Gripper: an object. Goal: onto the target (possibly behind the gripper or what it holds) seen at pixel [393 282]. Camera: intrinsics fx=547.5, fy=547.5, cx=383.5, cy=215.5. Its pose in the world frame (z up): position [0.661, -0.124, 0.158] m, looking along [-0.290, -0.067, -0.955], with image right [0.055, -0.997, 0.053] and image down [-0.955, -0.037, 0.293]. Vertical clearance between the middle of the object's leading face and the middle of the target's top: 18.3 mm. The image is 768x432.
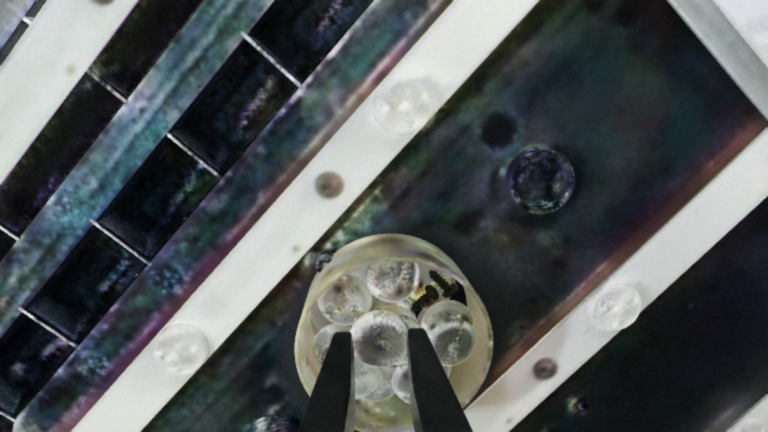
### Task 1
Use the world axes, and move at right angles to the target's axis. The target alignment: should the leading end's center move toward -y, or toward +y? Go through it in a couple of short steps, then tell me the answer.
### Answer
Move to the right ≈ 5.6 mm, along [0.17, -0.98, 0.00]
Move away from the viewer ≈ -6.3 mm, along [-0.98, -0.17, 0.00]
y: 5.6 × -0.98 + -6.3 × -0.17 = -4.4 mm
Answer: -y

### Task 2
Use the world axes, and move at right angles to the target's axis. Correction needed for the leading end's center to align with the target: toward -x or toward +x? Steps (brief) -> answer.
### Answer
Move to the right ≈ 5.6 mm, along [0.17, -0.98, 0.00]
Move away from the viewer ≈ -6.3 mm, along [-0.98, -0.17, 0.00]
x: 5.6 × 0.17 + -6.3 × -0.98 = 7.1 mm
Answer: +x

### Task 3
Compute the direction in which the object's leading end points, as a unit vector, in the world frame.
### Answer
[-0.01, -0.01, -1.00]

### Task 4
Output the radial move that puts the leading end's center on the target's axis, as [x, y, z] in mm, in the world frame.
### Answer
[7.2, -4.4, 0.0]

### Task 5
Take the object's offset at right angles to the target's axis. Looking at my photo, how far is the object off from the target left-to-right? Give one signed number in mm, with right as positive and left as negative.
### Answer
-5.6 mm

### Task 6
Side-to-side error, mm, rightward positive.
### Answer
-5.6 mm

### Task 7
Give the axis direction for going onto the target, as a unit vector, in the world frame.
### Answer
[0.00, 0.00, -1.00]

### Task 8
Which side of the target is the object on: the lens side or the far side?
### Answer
the far side

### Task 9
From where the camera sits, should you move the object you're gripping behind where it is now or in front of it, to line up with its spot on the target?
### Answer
In front

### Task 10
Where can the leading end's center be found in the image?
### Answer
(379, 337)

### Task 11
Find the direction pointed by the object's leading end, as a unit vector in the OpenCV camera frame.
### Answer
[-0.04, -0.28, 0.96]

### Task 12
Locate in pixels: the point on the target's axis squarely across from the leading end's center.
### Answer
(398, 312)

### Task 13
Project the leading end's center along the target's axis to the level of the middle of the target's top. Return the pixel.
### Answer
(376, 304)
